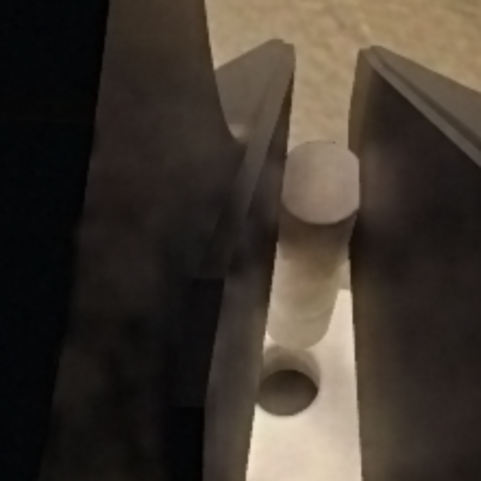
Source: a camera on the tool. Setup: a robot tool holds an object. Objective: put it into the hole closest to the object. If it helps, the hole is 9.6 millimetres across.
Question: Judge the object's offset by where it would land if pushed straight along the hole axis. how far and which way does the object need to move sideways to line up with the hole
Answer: 2 mm left
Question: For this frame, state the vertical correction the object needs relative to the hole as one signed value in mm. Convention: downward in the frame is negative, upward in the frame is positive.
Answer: -5 mm
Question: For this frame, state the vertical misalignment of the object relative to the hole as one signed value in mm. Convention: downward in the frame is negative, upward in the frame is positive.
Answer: +5 mm
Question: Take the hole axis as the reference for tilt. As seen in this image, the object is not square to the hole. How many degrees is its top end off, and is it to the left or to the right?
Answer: 4 degrees, to the right
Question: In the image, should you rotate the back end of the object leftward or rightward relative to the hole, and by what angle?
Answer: Leftward, 4°
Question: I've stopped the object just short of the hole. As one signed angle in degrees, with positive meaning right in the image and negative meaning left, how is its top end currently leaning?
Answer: 4°
